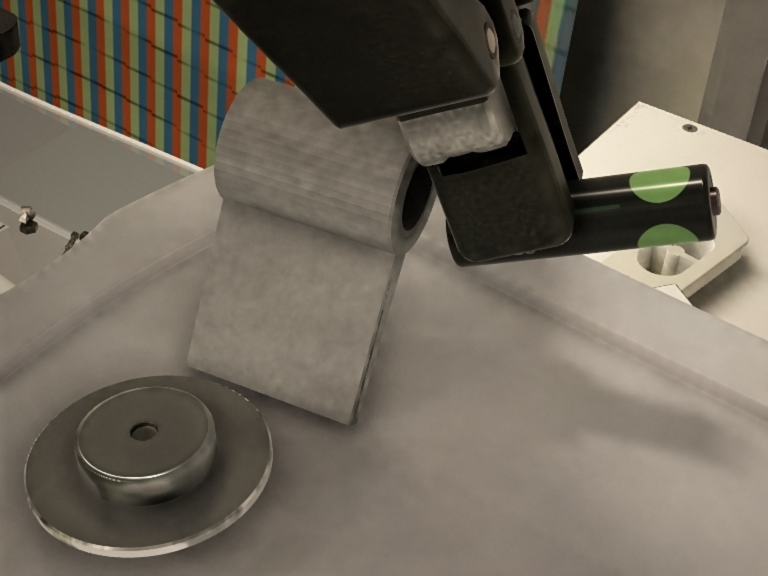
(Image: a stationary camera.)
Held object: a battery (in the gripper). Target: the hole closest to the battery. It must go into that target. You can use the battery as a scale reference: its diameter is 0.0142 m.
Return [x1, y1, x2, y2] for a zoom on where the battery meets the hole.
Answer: [270, 20, 740, 490]
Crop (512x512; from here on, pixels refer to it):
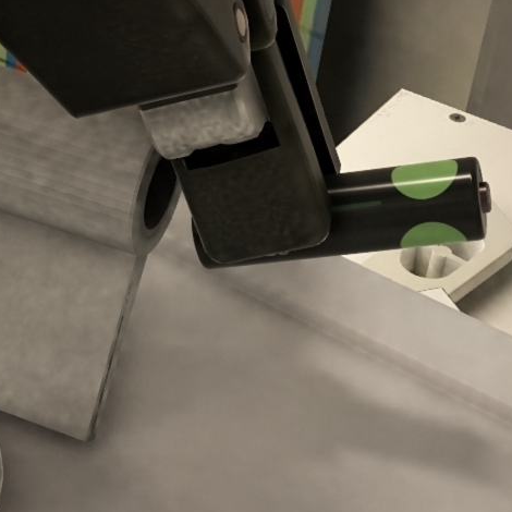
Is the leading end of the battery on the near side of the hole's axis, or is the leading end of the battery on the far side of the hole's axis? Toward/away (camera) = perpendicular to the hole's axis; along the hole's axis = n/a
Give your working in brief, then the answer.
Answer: Leading end at [200, 230], hole at [161, 188]
Gap along the axis ≈ 7.7 mm
Pushed straight in, it lands at [161, 218]
Its miss has a component of 8.5 px to the far side
Scale that way ≈ 1.61 px/mm
Offset = 8.5 / 1.61 = 5.3 mm
Answer: far side
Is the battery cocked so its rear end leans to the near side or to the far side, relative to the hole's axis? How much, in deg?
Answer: 2° to the near side
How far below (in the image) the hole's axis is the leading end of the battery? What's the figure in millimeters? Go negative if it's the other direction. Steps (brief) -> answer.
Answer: Leading end at [200, 230], hole at [161, 188]
Gap along the axis ≈ 7.7 mm
Pushed straight in, it lands at [161, 218]
Its miss has a component of 28.4 px toward the bottom of the picture
Scale that way ≈ 5.6 px/mm
Offset = 28.4 / 5.6 = 5.1 mm
Answer: 5.1
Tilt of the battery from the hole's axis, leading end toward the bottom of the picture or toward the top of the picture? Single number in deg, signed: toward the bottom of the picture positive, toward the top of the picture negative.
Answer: 23
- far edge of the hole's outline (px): [173, 192]
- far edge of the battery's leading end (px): [211, 233]
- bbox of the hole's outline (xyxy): [143, 147, 178, 229]
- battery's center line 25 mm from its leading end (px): [338, 214]
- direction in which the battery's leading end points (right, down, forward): [-0.94, 0.10, 0.32]
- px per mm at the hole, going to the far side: 1.6
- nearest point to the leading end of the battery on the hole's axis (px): [201, 201]
